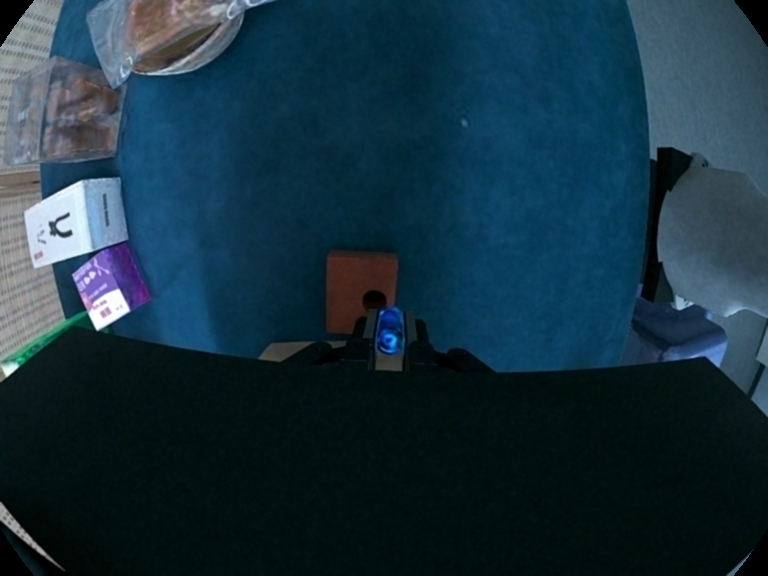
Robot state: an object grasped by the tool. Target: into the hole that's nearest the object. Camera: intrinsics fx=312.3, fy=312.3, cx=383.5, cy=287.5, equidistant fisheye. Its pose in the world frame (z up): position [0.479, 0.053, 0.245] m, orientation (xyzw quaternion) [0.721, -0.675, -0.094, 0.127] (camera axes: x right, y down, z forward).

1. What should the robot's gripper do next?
Tilt the object's back end 4° right and 4° away from the camera, pivoting on its leading end. Move the object 10.8 mm left and 3.2 mm toward the camera. Then push it straight in.
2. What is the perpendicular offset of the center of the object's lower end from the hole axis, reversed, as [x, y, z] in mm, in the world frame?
[1.6, 11.1, 0.0]
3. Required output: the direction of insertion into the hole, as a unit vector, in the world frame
[0.00, 0.00, -1.00]
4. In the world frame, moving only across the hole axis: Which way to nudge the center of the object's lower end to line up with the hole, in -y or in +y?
+y
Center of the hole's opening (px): [374, 301]
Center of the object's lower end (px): [391, 318]
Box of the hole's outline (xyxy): [362, 290, 386, 313]
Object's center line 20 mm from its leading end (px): [390, 329]
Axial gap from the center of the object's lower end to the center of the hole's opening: 25.2 mm
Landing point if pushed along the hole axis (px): [389, 304]
